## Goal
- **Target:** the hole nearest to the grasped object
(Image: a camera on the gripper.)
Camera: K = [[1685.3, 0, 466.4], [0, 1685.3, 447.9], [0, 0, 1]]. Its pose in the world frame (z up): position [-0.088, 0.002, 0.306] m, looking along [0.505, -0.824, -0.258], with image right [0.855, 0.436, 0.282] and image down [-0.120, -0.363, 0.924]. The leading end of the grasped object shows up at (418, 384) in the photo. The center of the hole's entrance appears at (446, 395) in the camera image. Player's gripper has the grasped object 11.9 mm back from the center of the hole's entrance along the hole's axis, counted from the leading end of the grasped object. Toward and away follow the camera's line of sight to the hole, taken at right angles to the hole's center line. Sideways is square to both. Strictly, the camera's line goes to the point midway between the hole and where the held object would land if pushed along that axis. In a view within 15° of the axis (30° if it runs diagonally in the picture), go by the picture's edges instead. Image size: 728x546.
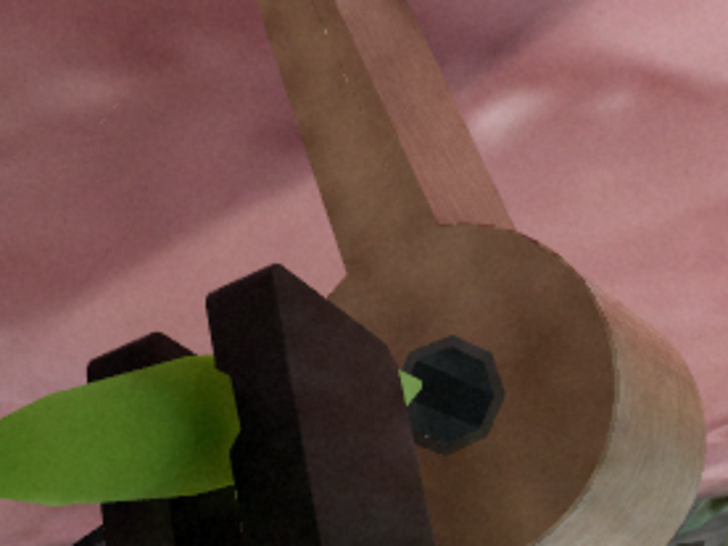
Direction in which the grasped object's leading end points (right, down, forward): [0.29, -0.10, 0.95]
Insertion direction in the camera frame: [0.38, 0.14, 0.92]
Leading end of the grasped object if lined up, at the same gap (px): (406, 377)
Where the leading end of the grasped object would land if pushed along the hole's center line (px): (458, 401)
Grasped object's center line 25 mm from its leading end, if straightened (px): (318, 340)

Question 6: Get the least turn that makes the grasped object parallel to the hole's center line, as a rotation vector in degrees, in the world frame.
[-9, -11, 0]

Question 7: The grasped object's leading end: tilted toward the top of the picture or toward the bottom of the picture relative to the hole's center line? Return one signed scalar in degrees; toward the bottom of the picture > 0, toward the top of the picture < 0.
-10

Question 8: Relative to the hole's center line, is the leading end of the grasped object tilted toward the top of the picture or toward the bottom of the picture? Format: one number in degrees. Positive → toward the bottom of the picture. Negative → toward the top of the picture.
-10

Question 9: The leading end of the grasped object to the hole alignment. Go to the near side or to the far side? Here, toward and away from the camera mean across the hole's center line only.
Far side

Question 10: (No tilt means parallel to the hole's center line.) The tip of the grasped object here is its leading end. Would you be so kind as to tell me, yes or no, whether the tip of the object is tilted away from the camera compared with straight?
Yes

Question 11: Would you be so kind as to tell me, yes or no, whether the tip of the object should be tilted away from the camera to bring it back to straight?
No

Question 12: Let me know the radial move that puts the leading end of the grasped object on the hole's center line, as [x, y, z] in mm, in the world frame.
[-0.8, -0.9, -1.3]

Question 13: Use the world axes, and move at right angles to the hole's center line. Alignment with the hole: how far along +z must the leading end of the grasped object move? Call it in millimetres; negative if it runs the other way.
-1.3
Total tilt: 15°
